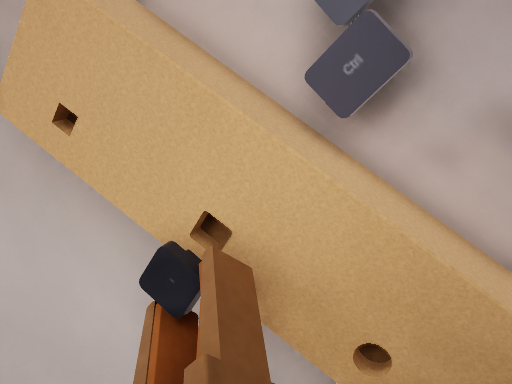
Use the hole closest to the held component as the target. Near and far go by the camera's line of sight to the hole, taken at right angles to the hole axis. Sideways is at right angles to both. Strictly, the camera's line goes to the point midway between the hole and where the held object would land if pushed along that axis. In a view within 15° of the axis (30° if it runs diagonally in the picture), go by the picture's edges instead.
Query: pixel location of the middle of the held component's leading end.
(191, 268)
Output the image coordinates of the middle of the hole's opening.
(210, 233)
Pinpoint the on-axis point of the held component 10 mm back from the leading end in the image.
(172, 280)
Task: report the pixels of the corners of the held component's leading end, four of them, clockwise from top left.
(187, 248), (210, 267), (195, 289), (173, 269)
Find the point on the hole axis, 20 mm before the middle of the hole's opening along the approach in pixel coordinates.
(176, 261)
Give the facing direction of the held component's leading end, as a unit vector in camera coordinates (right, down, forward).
[0.39, -0.18, 0.90]
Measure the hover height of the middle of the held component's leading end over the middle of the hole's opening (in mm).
11.5 mm
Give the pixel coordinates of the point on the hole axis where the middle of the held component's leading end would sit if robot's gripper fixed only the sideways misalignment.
(192, 249)
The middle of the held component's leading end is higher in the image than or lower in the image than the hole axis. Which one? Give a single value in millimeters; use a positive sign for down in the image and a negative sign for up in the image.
4.1
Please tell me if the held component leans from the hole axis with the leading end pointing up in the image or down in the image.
Down
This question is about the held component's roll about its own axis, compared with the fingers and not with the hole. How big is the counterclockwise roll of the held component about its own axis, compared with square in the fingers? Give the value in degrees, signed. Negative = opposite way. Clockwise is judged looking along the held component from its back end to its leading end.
11
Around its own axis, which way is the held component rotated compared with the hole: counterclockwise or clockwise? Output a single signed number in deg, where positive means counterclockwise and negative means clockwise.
0
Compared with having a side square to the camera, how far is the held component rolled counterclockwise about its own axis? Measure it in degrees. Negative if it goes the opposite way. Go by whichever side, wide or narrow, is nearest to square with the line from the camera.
21
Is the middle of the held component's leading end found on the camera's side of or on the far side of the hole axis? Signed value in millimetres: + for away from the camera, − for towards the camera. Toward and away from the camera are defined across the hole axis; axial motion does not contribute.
4.5
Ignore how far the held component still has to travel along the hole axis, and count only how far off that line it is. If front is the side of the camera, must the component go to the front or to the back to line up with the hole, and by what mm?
To the front, 4.5 mm.
